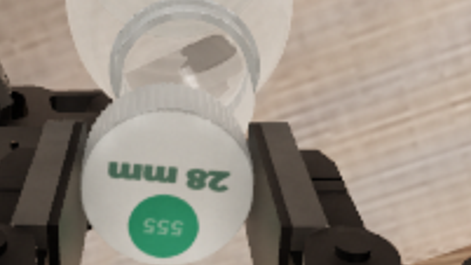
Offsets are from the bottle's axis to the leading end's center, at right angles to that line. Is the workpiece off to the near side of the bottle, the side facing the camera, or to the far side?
far
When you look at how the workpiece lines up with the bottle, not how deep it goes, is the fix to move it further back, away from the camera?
No
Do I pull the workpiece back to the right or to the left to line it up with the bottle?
right
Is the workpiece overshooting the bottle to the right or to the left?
left
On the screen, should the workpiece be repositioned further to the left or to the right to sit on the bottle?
It should be repositioned further to the right.
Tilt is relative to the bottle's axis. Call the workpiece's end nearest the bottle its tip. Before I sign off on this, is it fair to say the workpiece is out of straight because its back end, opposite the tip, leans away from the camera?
No
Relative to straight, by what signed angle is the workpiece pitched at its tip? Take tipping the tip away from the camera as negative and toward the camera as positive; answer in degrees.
-8°
